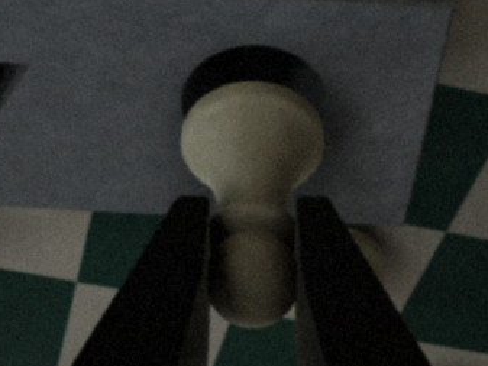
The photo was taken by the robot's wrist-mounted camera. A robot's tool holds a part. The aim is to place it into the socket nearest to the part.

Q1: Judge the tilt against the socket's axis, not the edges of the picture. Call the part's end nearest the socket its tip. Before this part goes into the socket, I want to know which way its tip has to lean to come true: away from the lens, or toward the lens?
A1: Away from the lens

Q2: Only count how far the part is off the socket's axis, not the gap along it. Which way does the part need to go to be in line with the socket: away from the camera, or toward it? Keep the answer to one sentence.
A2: It needs to go toward the camera.
